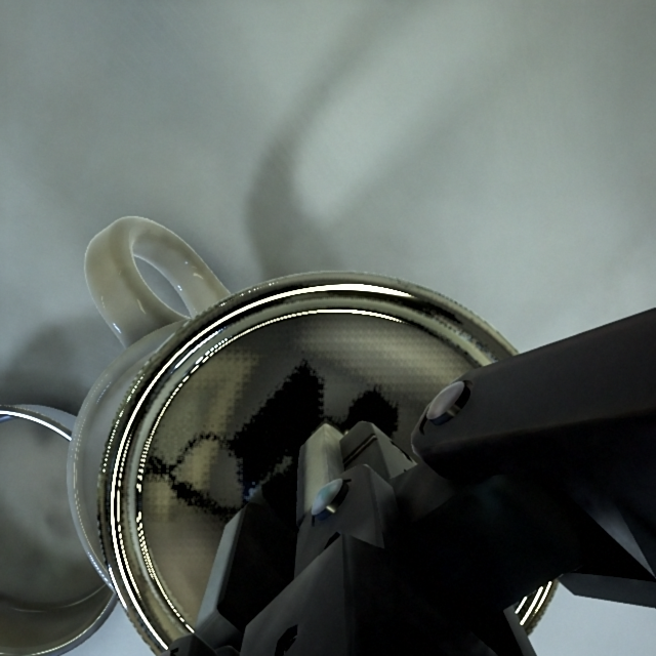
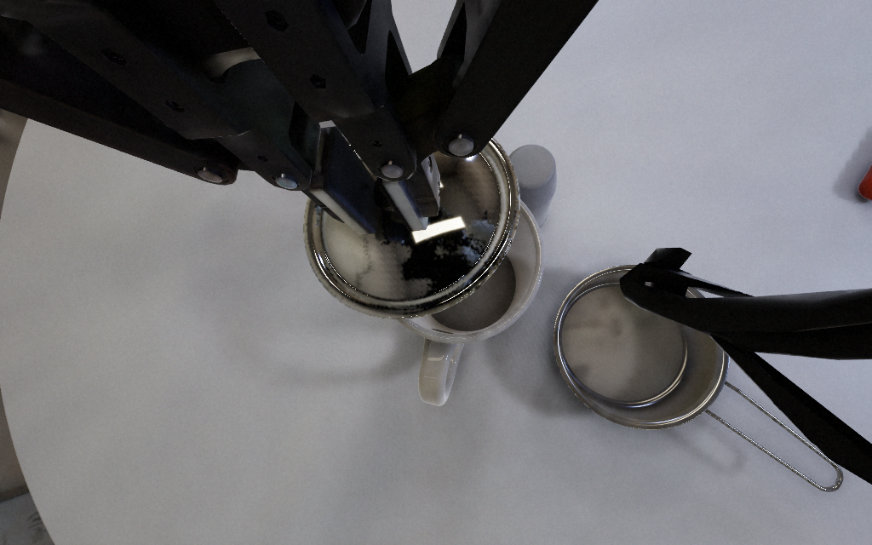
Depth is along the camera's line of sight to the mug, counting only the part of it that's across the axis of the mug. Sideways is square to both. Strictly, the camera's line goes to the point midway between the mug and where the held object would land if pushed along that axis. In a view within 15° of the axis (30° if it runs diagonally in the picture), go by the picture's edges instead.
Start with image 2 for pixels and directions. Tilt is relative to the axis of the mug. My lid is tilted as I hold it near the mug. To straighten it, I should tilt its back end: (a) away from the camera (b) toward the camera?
b

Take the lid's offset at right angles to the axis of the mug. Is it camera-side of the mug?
No.

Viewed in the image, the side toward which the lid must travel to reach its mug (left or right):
Right

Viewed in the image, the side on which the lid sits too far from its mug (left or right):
Left
